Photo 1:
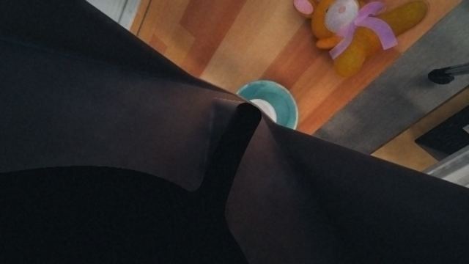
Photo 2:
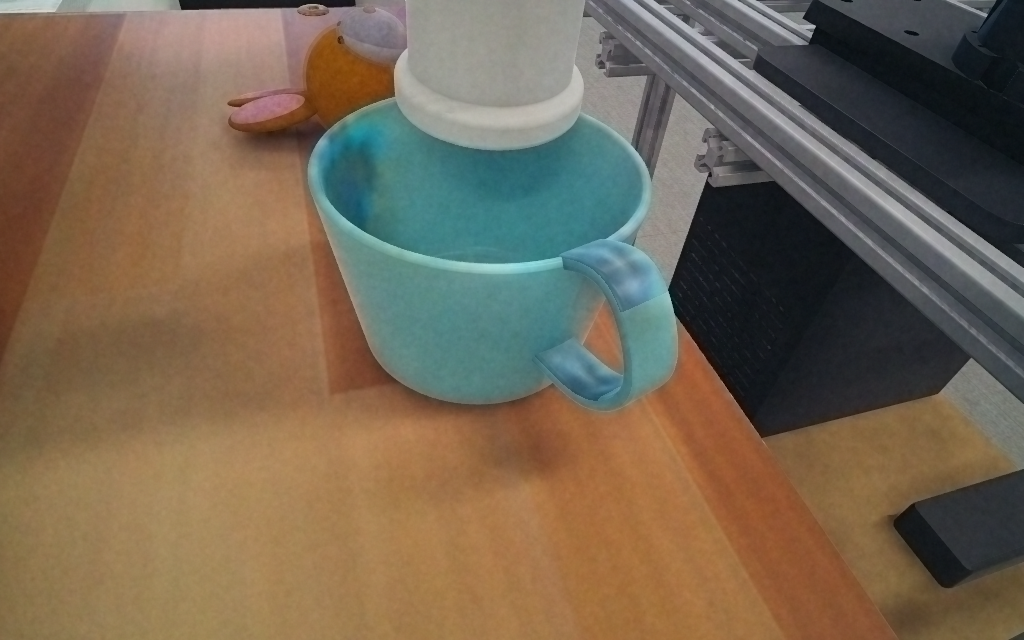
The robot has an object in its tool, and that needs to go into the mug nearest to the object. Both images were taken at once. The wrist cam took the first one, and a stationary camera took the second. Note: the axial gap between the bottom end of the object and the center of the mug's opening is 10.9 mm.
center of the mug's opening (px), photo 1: (260, 116)

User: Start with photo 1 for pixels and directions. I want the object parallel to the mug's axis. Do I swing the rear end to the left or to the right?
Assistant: right

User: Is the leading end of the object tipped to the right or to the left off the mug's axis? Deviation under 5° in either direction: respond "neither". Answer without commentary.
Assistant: neither
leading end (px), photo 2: (488, 100)
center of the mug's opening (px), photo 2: (483, 160)
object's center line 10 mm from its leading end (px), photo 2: (492, 37)
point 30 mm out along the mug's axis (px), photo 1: (250, 121)

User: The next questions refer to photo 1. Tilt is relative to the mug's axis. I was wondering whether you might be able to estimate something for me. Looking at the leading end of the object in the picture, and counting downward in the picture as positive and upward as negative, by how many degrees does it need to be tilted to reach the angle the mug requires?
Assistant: +3.1°
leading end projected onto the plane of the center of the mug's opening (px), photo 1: (260, 117)
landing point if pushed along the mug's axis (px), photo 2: (485, 161)
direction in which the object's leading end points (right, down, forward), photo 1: [0.42, -0.23, 0.88]
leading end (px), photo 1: (257, 118)
